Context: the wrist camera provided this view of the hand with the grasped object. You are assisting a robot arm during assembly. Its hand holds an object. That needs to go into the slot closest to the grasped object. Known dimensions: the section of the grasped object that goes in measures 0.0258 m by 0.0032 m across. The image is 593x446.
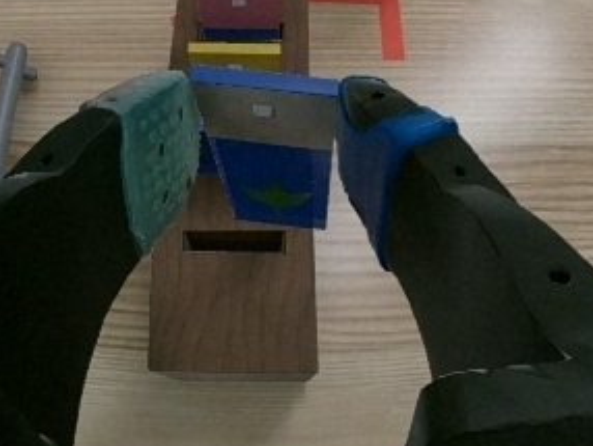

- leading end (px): (281, 220)
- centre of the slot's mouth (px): (232, 242)
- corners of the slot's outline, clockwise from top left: (182, 230), (283, 231), (284, 253), (181, 252)
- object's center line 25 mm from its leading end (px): (276, 188)
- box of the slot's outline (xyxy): [181, 230, 284, 253]
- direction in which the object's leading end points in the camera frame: [-0.06, 0.52, 0.85]
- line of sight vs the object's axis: 18 degrees
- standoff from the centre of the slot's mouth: 3 mm
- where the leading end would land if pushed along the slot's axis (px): (280, 223)
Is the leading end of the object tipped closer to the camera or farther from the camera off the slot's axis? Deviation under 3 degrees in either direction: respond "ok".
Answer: ok
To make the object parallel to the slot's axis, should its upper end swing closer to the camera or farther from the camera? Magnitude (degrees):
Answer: 1 degree closer
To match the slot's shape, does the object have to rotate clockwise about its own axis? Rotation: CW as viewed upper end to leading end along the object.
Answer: no
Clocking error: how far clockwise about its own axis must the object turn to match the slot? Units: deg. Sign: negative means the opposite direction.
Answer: -8
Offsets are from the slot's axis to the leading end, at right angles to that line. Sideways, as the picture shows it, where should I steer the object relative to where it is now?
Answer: Further left
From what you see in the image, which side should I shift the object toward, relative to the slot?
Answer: The left
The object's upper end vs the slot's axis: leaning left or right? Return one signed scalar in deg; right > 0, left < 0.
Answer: -3
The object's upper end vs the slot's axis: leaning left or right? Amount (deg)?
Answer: 3 degrees left
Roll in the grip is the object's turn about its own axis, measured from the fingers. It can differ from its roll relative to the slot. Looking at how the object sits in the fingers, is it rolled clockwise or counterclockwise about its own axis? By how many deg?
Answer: 7 degrees clockwise
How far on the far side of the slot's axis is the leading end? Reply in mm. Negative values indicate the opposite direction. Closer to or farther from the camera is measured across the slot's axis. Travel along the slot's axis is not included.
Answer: 5
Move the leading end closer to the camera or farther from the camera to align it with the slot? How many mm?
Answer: 5 mm closer
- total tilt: 3 degrees
